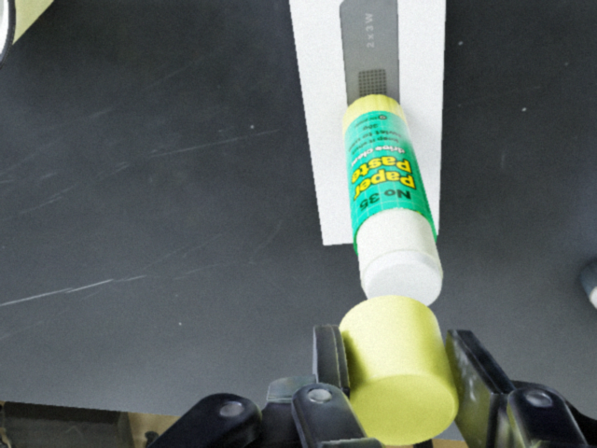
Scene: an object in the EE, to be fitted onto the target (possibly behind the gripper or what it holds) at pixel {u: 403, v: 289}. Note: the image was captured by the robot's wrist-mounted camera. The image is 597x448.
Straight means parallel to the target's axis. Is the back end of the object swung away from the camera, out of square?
No

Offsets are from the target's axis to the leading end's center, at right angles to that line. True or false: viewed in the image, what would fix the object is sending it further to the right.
True

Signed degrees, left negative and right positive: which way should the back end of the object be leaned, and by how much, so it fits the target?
-1.6°

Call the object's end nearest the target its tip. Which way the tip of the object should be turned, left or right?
It should be turned to the right.

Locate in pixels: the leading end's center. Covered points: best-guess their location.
(388, 333)

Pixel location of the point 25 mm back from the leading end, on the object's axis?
(399, 399)

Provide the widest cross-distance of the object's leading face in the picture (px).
100 px

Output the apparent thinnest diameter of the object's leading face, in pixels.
73 px

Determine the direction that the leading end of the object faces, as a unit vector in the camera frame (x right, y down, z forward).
[0.01, -0.54, 0.84]

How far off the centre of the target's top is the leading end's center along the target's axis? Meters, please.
0.0172 m

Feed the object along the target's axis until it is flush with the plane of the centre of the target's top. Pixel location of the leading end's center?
(382, 292)

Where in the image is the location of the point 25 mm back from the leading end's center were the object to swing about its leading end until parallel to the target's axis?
(398, 405)
